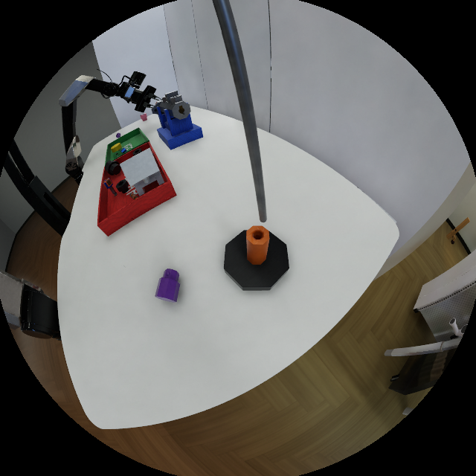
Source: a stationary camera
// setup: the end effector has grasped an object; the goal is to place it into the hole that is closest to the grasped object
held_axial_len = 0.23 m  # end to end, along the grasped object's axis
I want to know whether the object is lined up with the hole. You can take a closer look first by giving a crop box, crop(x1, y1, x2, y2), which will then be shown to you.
crop(210, 170, 310, 270)
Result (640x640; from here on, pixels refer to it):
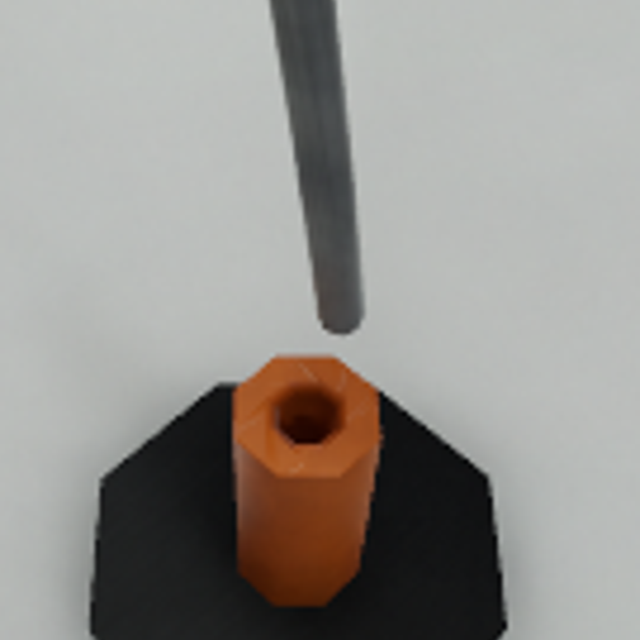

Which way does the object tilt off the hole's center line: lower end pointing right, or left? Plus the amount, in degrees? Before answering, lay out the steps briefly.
Lower end at (342, 323)
30 mm back along its center line: (323, 161)
If it were straight, that would be at (356, 153)
The difference has a component of 32.4 px left
At about 9.08 px/mm, that's 32.4 / 9.08 = 3.6 mm
Its upper end leans asin(3.6 / 30) = 7° that way, so its lower end points right
=> 7° right

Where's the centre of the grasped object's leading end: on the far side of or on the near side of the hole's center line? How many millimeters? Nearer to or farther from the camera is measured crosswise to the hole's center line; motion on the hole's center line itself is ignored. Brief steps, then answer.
Lower end at (342, 323), hole at (307, 413)
Gap along the axis ≈ 11.8 mm
Pushed straight in, it lands at (337, 376)
Its miss has a component of 39.4 px to the far side
Scale that way ≈ 5.95 px/mm
Offset = 39.4 / 5.95 = 6.6 mm
=> 6.6 mm to the far side

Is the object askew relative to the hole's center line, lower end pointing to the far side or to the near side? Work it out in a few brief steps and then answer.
If it were straight, the object would be seen about 39° from end-on
It's seen about 36° from end-on
Its upper end leans 39 - 36 = 3° to the near side, so its lower end points to the far side
=> Far side

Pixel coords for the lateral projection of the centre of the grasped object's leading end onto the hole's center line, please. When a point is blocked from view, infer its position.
(309, 361)
